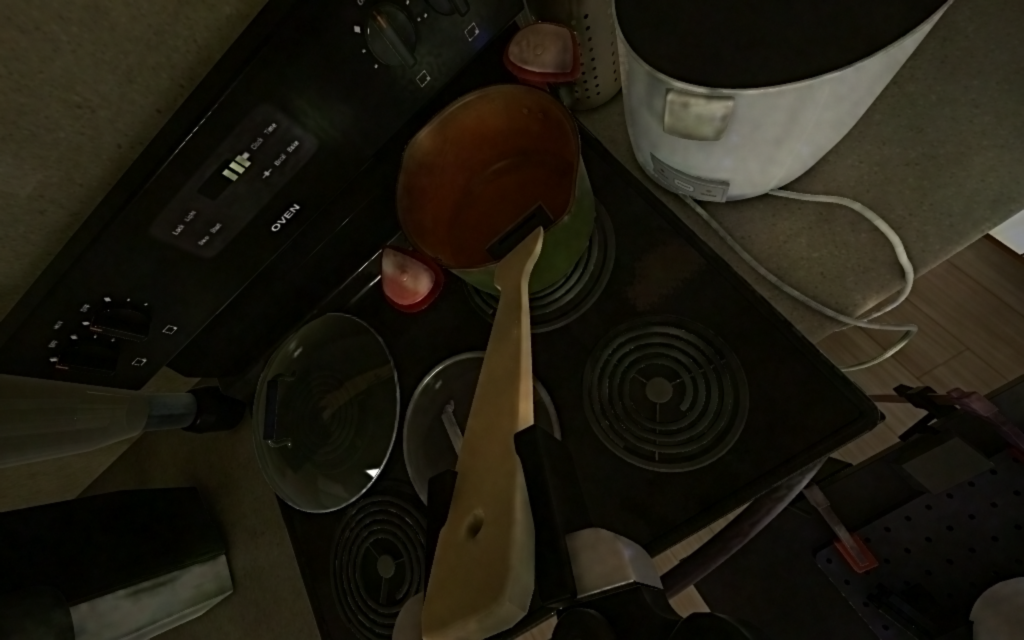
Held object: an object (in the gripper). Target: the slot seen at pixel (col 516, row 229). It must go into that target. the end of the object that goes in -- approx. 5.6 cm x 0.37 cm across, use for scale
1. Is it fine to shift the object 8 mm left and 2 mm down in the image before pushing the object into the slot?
Not yet. Roll the object 3 degrees clockwise, as seen from its tail end. Then make that move, and slide it straight in.
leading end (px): [519, 244]
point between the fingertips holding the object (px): [499, 462]
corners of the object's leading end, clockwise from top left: [501, 260], [537, 227], [539, 228], [502, 261]
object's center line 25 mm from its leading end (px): [518, 251]
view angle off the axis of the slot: 11 degrees
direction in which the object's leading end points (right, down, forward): [0.05, -0.44, 0.90]
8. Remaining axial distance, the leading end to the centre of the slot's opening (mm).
Unclear from nearly end-on: about 66 to 110 mm. A side view would help.
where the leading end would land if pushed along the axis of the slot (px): [523, 228]
